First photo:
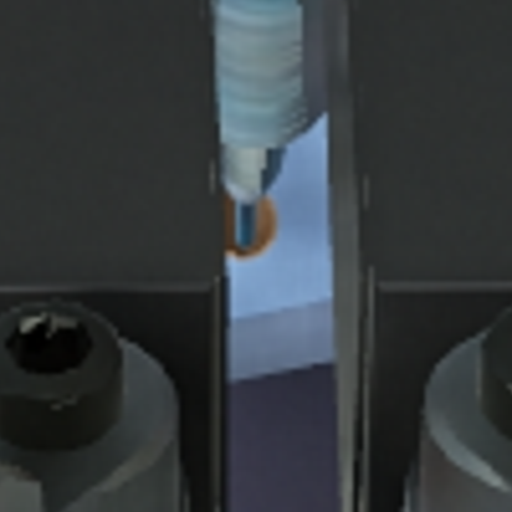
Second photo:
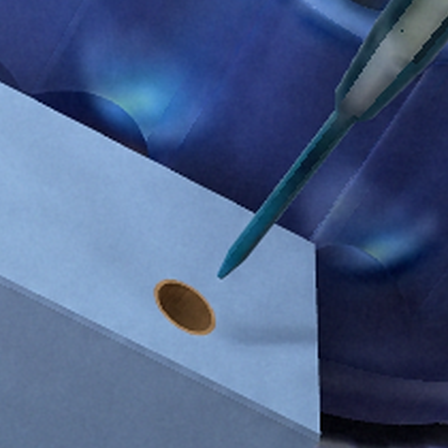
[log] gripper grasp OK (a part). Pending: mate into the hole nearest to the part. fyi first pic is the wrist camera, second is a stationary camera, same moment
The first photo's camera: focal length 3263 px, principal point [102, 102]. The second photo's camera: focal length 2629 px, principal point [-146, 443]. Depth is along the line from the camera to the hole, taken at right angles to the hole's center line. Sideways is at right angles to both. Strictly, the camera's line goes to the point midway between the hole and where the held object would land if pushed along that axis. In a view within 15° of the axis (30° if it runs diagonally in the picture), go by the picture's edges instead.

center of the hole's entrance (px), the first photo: [242, 220]
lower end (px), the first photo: [245, 245]
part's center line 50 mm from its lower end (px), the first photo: [248, 40]
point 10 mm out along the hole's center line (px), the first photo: [243, 189]
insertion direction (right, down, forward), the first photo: [0.03, 0.29, 0.96]
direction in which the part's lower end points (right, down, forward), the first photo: [0.04, 0.31, 0.95]
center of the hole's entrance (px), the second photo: [185, 307]
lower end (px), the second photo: [219, 276]
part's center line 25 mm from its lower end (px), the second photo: [401, 40]
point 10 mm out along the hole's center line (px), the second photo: [251, 222]
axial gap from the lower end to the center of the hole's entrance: 6.4 mm
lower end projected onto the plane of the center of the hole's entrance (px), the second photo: [177, 330]
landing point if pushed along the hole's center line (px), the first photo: [243, 264]
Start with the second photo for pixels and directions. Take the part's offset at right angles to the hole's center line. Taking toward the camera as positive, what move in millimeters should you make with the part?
-3.6 mm
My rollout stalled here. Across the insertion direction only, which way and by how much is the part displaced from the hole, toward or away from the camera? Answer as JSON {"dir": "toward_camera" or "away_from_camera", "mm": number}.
{"dir": "toward_camera", "mm": 3.6}
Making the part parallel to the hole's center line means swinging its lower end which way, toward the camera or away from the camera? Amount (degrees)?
away, 1°
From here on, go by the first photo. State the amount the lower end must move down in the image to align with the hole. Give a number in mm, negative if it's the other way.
-3.7
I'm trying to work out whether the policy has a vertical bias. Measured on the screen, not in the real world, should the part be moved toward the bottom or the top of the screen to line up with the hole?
Top
